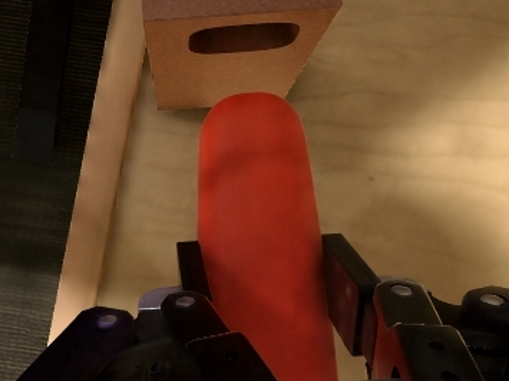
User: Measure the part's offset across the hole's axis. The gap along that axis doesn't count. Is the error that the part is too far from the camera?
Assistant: Yes
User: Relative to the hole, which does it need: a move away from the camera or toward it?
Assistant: toward
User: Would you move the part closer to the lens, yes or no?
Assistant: Yes
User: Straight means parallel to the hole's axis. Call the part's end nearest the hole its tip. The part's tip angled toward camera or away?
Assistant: away
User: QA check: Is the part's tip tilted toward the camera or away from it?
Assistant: The tip is tilted 3° away from the camera.
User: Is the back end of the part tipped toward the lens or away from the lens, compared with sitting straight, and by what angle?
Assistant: Toward the lens, 3°
